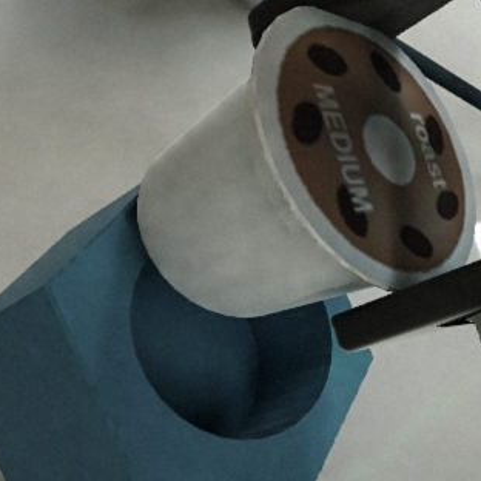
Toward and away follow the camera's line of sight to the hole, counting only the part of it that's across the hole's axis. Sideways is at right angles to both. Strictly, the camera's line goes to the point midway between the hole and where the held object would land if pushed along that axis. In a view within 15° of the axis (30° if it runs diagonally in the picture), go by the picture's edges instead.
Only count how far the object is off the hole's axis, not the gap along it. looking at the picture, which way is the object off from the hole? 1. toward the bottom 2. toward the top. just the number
2
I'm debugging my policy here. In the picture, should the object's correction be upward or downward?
Downward
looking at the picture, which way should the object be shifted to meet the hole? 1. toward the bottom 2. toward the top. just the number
1
